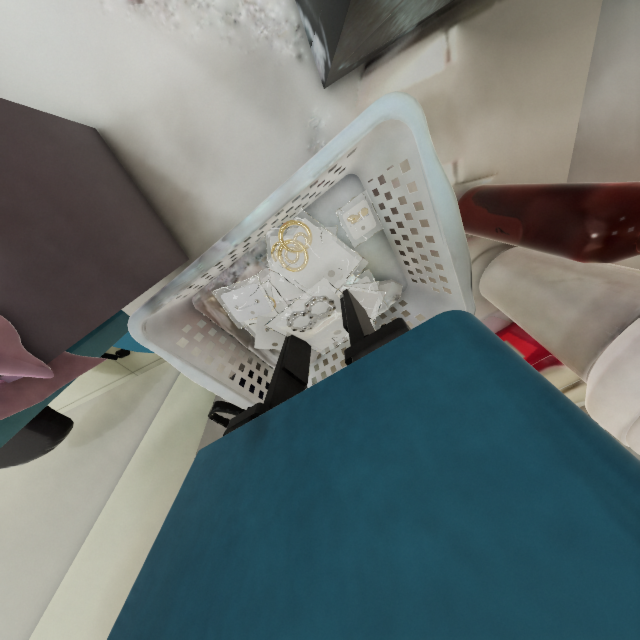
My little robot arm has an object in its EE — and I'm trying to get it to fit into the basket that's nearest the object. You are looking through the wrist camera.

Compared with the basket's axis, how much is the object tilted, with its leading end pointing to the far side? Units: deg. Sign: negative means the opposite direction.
-16
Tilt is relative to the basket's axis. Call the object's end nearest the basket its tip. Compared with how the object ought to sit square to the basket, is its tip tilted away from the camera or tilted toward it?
Toward it
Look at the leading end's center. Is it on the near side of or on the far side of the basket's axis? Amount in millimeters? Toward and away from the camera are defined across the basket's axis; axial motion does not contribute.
9.5 mm to the near side
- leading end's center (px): (325,323)
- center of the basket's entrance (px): (322,324)
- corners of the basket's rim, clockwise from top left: (133,330), (405,101), (470,320), (285,424)
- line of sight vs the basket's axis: 35 degrees
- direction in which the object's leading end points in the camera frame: [-0.20, -0.73, 0.65]
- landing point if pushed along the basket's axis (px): (322,315)
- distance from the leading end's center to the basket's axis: 9.8 mm
